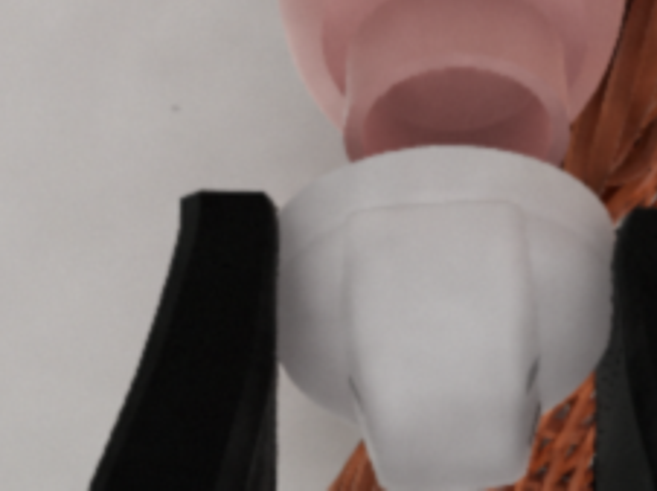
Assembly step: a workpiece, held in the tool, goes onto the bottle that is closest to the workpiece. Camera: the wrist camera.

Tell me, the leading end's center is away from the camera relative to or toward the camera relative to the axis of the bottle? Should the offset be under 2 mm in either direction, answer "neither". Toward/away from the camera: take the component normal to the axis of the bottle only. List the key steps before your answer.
Leading end at (440, 247), bottle at (456, 137)
Gap along the axis ≈ 9.0 mm
Pushed straight on, it lands at (439, 166)
Its miss has a component of 28.1 px away from the camera
Scale that way ≈ 8.34 px/mm
Offset = 28.1 / 8.34 = 3.4 mm
So: Away

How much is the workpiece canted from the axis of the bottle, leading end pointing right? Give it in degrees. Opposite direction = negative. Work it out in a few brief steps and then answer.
Leading end at (440, 247)
10 mm back along its center line: (444, 355)
If it were straight, that would be at (441, 346)
The difference has a component of 3.2 px right
At about 13.08 px/mm, that's 3.2 / 13.08 = 0.2 mm
Its tail end leans asin(0.2 / 10) = 1° that way, so its leading end points left
So: -1

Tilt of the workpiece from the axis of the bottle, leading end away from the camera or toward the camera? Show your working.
Leading end at (440, 247)
10 mm back along its center line: (444, 355)
If it were straight, that would be at (441, 346)
The difference has a component of 9.0 px away from the camera
At about 8.25 px/mm, that's 9.0 / 8.25 = 1.1 mm
Its tail end leans asin(1.1 / 10) = 6° that way, so its leading end points toward the camera
So: Toward

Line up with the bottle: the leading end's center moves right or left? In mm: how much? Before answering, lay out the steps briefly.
Leading end at (440, 247), bottle at (456, 137)
Gap along the axis ≈ 9.0 mm
Pushed straight on, it lands at (439, 166)
Its miss has a component of 17.6 px left
Scale that way ≈ 11.89 px/mm
Offset = 17.6 / 11.89 = 1.5 mm
So: Right, 1.5 mm
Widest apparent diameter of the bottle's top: 227 px
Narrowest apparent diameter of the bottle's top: 160 px
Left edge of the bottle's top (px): (341, 139)
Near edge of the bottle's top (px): (456, 52)
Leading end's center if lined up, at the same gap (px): (458, 218)
